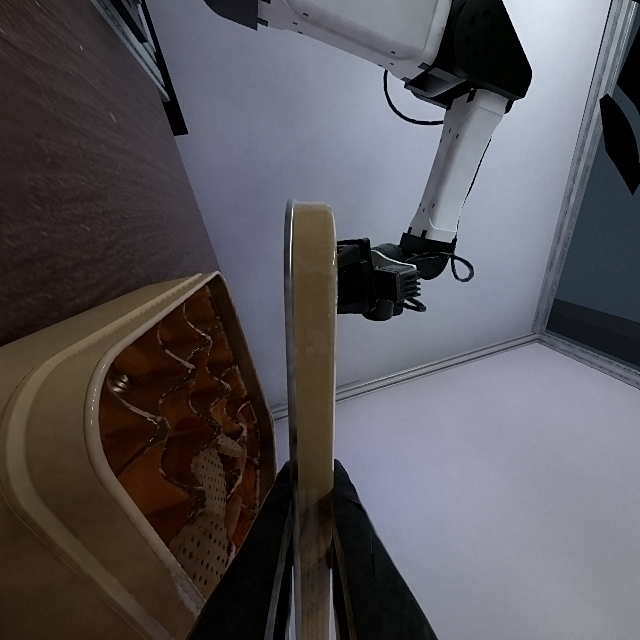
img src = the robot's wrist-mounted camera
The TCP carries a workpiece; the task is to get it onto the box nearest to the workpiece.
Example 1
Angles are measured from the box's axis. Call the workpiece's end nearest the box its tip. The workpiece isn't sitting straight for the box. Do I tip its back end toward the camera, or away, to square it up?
Away

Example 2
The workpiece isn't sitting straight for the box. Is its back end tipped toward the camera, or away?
Toward

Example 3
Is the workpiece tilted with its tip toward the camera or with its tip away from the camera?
It's tilted 2° with its tip away from the camera.

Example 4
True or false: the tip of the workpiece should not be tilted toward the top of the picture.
True

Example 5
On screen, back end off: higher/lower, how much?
Lower, 15°

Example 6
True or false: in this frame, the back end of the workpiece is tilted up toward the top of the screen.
False

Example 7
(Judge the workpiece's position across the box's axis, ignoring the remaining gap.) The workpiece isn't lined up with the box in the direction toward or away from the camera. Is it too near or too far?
Too near

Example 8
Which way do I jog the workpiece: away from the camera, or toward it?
away

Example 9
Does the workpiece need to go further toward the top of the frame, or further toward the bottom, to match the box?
Further toward the bottom

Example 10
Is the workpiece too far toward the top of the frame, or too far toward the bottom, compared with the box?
Too far toward the top

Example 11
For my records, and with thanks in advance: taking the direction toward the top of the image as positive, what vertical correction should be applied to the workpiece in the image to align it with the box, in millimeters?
-15.6 mm
